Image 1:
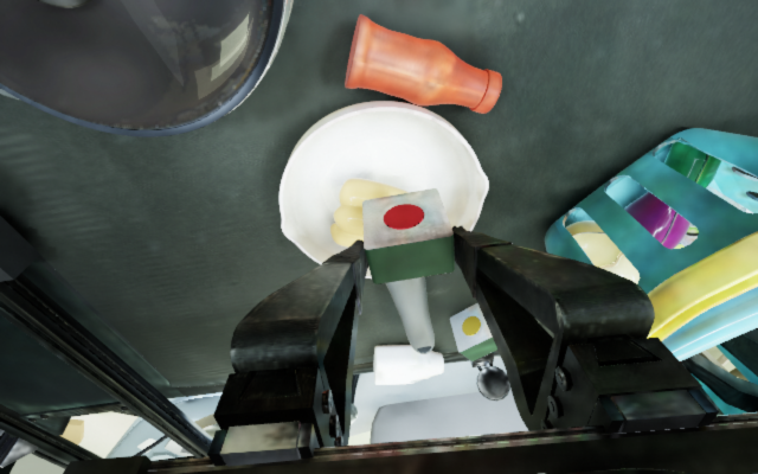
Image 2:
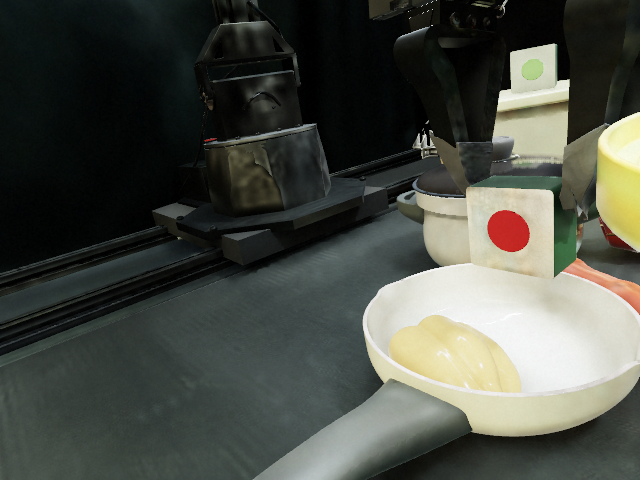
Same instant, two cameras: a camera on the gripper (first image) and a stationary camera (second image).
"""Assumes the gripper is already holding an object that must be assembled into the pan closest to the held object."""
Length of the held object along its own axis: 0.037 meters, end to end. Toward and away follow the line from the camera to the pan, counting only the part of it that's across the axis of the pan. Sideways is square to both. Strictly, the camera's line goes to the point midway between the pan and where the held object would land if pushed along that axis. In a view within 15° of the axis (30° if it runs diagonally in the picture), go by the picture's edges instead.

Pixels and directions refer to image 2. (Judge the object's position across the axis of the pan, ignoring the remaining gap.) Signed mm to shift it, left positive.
14.5 mm
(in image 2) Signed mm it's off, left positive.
-14.5 mm
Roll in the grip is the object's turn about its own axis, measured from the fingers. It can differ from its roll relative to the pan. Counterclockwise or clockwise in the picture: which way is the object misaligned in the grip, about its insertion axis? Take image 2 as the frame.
counterclockwise
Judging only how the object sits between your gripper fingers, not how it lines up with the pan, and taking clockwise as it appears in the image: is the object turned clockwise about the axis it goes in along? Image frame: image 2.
No
